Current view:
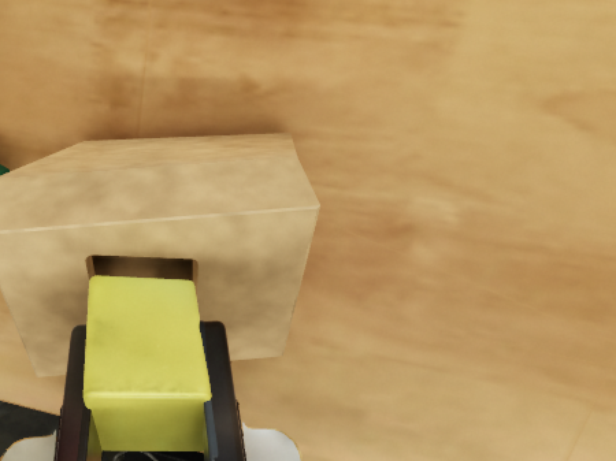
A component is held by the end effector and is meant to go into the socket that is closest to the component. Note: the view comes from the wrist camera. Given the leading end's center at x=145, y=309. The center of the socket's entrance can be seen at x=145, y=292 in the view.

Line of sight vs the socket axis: 52 deg
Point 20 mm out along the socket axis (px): x=149, y=350
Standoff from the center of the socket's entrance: 0.009 m
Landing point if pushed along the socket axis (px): x=143, y=285
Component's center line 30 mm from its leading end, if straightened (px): x=151, y=411
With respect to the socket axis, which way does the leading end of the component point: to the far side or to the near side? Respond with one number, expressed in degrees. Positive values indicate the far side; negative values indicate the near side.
1
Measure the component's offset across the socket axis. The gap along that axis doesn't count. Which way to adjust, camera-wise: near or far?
Far.
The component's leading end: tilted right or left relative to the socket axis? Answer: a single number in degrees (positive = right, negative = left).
1
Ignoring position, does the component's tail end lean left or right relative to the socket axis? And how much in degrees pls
Left, 1 deg
